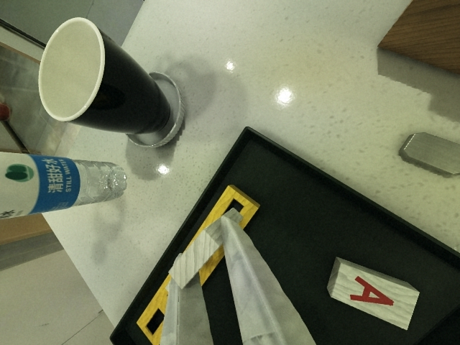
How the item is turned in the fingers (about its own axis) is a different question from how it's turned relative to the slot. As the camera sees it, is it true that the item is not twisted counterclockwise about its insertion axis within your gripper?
No
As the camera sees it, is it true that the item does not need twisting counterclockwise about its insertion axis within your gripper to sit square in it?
Yes
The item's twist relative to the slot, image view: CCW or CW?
CW
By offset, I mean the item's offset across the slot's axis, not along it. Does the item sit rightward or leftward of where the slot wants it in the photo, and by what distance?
Rightward, 7.2 mm
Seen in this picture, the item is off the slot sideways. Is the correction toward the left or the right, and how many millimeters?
Toward the left, 7.2 mm
